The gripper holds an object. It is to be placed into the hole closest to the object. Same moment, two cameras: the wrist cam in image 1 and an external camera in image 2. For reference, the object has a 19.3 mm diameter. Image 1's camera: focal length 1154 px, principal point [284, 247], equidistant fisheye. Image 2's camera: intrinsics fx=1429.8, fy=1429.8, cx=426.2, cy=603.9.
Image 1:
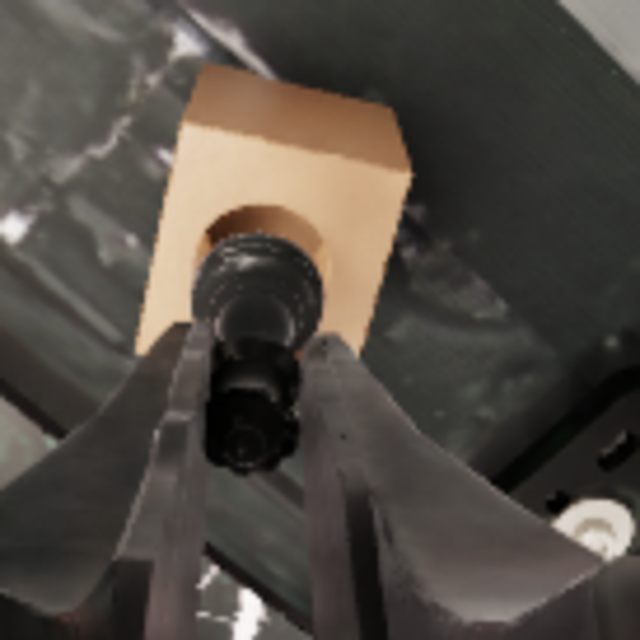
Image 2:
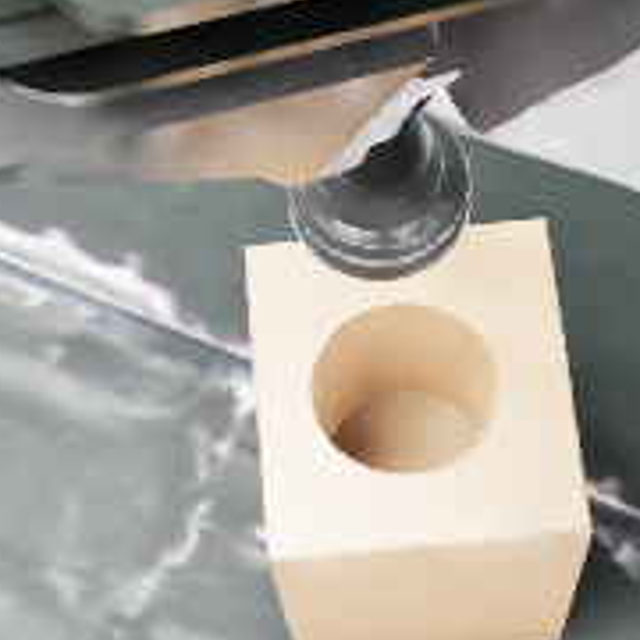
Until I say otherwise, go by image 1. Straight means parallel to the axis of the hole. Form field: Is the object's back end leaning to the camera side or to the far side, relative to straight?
The back end leans 3.3° to the far side.
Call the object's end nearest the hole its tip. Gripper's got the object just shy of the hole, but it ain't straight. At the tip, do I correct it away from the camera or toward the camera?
Away
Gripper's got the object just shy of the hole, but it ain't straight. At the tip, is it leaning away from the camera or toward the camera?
Toward
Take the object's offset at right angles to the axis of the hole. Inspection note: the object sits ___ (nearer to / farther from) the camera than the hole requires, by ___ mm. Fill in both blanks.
Nearer to, 8 mm
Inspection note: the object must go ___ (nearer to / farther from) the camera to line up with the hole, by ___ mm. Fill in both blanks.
Farther from, 8 mm
